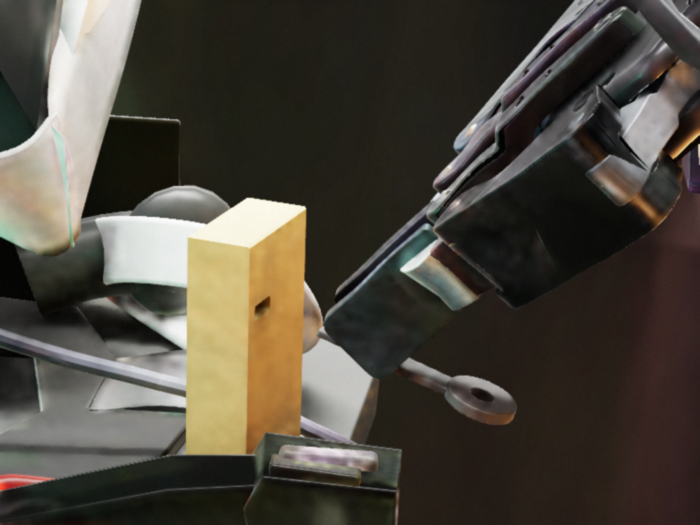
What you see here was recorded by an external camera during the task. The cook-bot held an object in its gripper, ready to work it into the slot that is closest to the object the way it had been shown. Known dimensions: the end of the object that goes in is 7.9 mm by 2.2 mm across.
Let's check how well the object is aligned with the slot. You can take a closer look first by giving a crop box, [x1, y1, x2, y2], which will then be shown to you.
[180, 200, 450, 470]
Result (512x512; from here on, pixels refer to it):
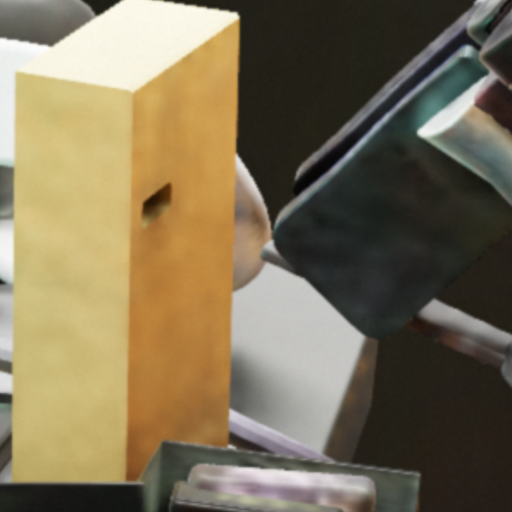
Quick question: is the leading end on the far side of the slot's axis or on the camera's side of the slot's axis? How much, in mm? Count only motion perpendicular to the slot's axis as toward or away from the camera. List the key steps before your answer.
Leading end at (270, 243), slot at (156, 205)
Gap along the axis ≈ 15.6 mm
Pushed straight in, it lands at (162, 223)
Its miss has a component of 8.8 px away from the camera
Scale that way ≈ 2.84 px/mm
Offset = 8.8 / 2.84 = 3.1 mm
Final answer: Far side, 3.1 mm
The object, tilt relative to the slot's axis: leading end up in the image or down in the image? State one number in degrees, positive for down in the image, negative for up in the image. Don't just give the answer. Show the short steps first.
Leading end at (270, 243)
30 mm back along its center line: (474, 337)
If it were straight, that would be at (484, 280)
The difference has a component of 58.2 px down in the image
At about 7.72 px/mm, that's 58.2 / 7.72 = 7.5 mm
Its tail end leans asin(7.5 / 30) = 14° that way, so its leading end points up in the image
Final answer: -14
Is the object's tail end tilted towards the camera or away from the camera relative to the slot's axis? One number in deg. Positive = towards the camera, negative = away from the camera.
-8
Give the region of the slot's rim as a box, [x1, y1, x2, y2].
[141, 183, 171, 227]
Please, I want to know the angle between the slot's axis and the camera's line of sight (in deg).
68°
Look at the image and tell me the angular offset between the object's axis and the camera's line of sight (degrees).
78°
